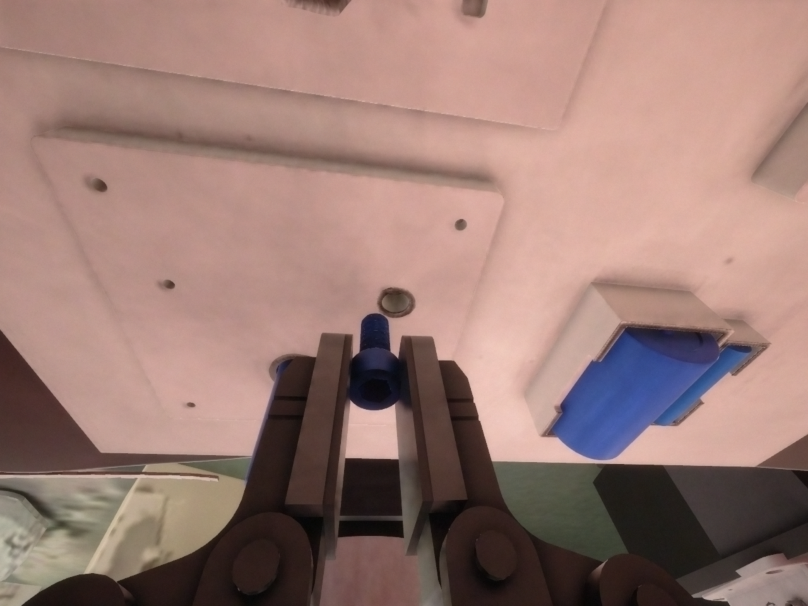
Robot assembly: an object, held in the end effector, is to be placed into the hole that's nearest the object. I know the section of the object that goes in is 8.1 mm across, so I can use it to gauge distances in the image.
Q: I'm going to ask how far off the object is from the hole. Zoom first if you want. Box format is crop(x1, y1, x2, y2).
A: crop(280, 280, 460, 460)
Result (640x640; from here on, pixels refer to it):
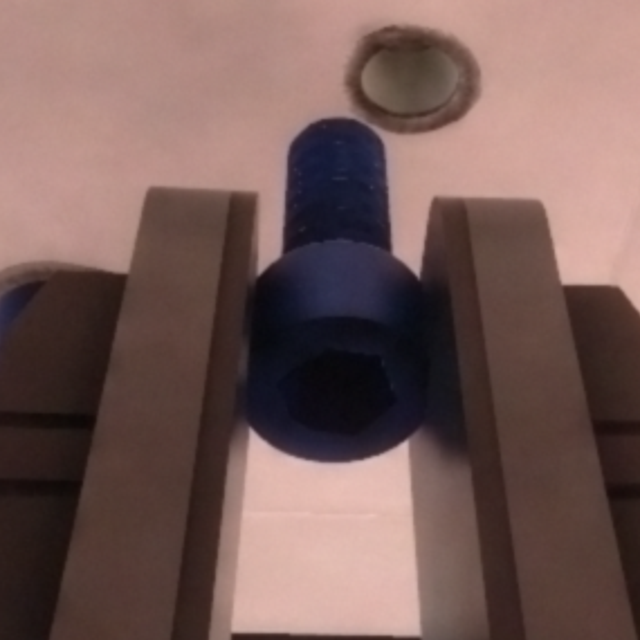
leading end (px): [336, 155]
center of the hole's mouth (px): [410, 81]
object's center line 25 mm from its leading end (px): [337, 361]
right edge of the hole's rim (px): [459, 81]
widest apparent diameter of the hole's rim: 98 px
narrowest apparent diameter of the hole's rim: 76 px
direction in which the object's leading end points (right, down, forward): [-0.08, -0.48, 0.87]
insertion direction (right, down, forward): [-0.05, -0.63, 0.77]
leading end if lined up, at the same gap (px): [413, 157]
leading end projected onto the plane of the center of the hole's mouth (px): [338, 79]
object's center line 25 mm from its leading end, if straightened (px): [329, 407]

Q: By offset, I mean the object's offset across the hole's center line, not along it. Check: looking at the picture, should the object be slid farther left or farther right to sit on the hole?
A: Farther right

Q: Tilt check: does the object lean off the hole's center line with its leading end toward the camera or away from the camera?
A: away
